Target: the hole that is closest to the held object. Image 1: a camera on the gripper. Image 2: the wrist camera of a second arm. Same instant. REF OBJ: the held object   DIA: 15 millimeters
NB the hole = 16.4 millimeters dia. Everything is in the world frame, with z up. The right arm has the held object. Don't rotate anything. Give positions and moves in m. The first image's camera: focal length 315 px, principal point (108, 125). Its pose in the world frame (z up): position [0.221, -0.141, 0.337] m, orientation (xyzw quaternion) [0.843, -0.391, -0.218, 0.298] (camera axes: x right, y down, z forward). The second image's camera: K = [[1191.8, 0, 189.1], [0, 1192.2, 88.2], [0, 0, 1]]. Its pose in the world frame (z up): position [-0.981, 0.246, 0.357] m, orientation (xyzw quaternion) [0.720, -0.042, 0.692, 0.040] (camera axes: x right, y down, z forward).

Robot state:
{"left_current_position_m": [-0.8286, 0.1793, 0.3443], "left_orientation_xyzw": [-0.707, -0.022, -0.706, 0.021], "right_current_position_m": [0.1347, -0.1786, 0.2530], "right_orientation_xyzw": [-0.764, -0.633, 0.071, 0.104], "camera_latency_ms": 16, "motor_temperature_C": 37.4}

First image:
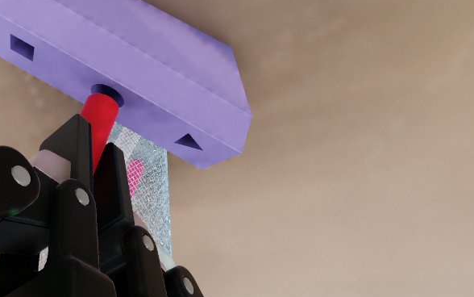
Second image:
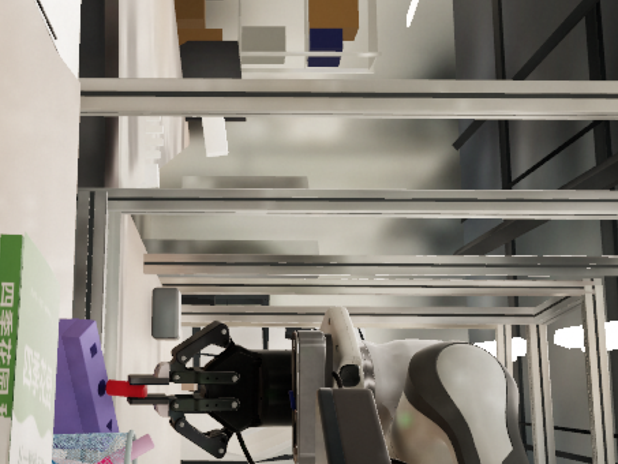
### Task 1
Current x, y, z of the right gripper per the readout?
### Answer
[0.1347, -0.1786, 0.2530]
